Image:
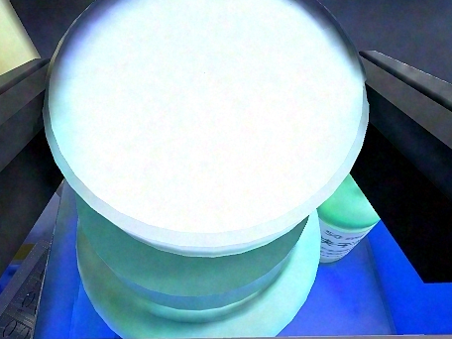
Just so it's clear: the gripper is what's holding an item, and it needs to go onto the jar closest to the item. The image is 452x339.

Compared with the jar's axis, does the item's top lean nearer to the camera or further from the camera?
Nearer
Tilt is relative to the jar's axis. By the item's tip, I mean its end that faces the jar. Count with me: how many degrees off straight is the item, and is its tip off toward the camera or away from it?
10 degrees, away from the camera.
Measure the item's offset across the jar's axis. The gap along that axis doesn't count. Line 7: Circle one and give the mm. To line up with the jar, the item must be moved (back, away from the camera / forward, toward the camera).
Forward, toward the camera, 9 mm
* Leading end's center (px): (205, 116)
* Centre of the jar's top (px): (194, 168)
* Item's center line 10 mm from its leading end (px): (205, 96)
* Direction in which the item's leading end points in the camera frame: [0.02, 0.43, 0.90]
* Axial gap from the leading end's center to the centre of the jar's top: 10 mm
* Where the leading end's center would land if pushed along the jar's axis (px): (206, 138)
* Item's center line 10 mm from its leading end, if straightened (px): (205, 90)
